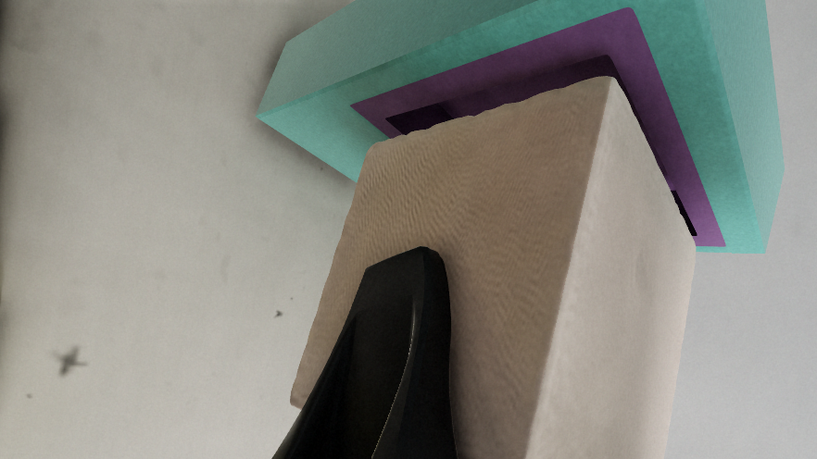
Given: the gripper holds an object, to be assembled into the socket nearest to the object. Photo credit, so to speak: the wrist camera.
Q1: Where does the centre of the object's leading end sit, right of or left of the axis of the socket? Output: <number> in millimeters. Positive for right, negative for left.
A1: 0

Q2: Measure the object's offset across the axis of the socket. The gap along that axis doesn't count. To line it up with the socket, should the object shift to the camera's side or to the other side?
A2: the other side

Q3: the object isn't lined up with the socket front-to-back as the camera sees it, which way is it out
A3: forward, toward the camera

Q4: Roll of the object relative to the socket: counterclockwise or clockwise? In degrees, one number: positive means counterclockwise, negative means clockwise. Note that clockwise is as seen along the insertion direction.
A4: -1

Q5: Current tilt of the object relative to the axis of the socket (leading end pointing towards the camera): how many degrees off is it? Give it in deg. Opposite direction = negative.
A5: -3

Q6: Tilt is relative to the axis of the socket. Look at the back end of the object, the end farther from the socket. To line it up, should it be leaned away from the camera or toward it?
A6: Away

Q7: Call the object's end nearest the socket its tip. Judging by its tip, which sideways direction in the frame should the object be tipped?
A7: Right

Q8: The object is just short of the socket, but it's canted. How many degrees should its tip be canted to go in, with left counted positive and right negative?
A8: -4°
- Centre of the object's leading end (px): (543, 197)
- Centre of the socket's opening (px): (548, 179)
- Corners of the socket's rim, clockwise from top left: (382, 116), (609, 53), (698, 236), (521, 234)
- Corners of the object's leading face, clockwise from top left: (367, 142), (615, 65), (699, 245), (513, 253)
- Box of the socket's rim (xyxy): [382, 53, 698, 236]
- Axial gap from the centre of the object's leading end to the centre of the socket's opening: 9 mm
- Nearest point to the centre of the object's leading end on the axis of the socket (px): (540, 204)
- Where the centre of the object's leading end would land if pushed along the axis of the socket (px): (551, 170)
